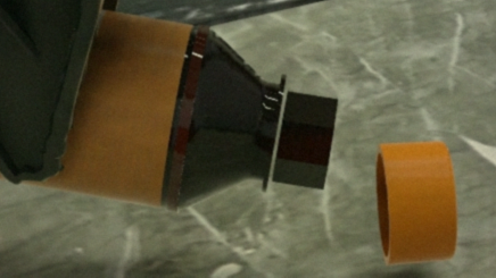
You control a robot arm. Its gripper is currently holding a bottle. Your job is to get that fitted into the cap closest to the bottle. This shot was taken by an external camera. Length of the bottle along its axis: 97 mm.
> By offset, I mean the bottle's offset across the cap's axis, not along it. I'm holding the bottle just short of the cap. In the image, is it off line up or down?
up

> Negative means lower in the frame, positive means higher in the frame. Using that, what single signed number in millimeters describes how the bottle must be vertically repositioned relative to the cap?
-15 mm

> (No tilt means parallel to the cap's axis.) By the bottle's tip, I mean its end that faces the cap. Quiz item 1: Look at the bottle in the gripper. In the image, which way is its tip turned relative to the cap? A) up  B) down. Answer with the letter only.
B

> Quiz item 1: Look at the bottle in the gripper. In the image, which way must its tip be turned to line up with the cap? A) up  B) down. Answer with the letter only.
A

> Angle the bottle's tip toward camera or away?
away

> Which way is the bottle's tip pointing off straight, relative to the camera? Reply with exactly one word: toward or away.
toward
